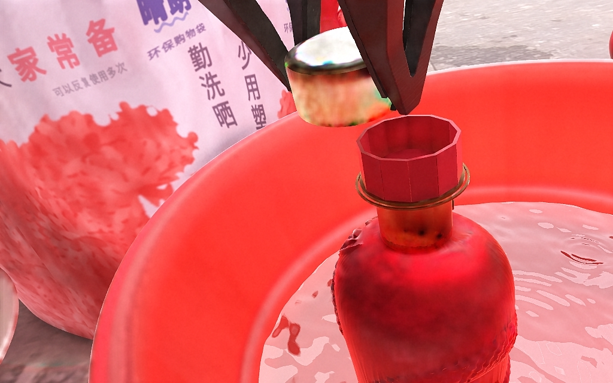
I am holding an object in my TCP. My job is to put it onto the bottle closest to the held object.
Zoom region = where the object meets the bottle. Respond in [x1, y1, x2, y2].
[150, 0, 460, 310]
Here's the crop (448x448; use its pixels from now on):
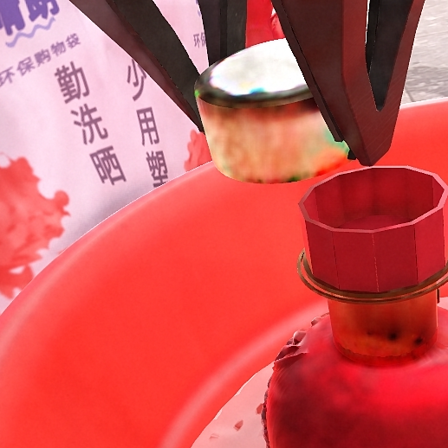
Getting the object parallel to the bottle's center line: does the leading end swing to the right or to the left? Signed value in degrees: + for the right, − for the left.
-1
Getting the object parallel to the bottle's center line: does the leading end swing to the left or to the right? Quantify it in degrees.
left, 1 degree
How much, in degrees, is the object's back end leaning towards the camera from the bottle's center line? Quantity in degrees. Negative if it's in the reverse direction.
4
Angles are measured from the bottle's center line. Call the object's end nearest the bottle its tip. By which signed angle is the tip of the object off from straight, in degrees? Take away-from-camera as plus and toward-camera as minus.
+4°
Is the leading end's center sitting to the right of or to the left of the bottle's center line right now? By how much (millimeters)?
left, 20.1 mm
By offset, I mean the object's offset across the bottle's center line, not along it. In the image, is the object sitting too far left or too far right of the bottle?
Left
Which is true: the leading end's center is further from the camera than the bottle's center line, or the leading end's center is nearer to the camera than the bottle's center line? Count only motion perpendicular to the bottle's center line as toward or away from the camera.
further
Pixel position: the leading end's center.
(291, 143)
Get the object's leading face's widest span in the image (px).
163 px
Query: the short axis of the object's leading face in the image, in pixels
72 px
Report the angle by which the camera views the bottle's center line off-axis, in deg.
64 degrees
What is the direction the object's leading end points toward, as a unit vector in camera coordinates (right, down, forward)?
[0.21, 0.79, 0.57]
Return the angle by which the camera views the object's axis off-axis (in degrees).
64 degrees
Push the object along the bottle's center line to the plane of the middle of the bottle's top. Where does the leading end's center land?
(297, 183)
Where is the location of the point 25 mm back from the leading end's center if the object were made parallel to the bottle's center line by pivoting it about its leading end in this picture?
(278, 55)
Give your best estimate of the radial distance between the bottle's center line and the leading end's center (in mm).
24.8 mm
